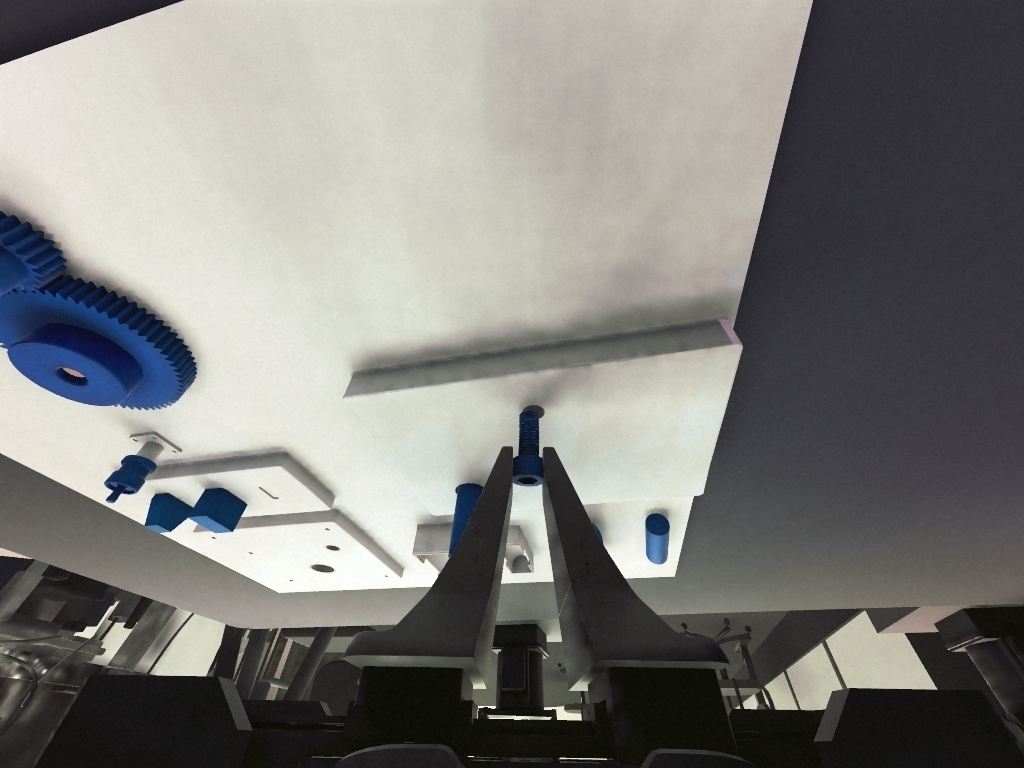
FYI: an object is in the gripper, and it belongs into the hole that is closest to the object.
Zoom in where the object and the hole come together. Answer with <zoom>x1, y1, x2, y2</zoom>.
<zoom>480, 380, 590, 490</zoom>
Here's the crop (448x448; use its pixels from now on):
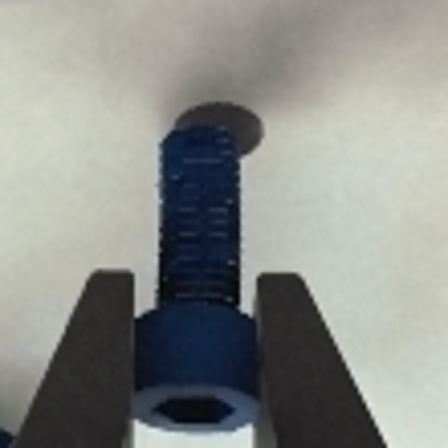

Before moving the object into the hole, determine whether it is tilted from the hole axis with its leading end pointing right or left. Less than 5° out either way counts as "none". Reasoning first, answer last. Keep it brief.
Leading end at (199, 141)
20 mm back along its center line: (196, 327)
If it were straight, that would be at (200, 310)
The difference has a component of 4.5 px left
At about 10.87 px/mm, that's 4.5 / 10.87 = 0.4 mm
Its back end leans asin(0.4 / 20) = 1° that way, so its leading end points right
Final answer: none

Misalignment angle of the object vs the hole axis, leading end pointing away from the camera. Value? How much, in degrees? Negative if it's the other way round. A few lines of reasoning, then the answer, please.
If it were straight, the object would be seen about 50° from end-on
It's seen about 59° from end-on
Its back end leans 59 - 50 = 9° away from the camera, so its leading end points toward the camera
Final answer: -9

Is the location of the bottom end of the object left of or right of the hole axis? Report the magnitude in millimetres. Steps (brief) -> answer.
Leading end at (199, 141), hole at (218, 133)
Gap along the axis ≈ 1.5 mm
Pushed straight in, it lands at (199, 130)
Its miss has a component of 18.6 px left
Scale that way ≈ 9.93 px/mm
Offset = 18.6 / 9.93 = 1.9 mm
Final answer: Left, 1.9 mm

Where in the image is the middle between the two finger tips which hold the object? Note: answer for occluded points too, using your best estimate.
(182, 299)

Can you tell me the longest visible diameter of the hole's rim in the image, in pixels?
89 px

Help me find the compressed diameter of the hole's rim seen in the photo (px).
58 px

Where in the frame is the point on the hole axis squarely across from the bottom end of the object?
(218, 144)
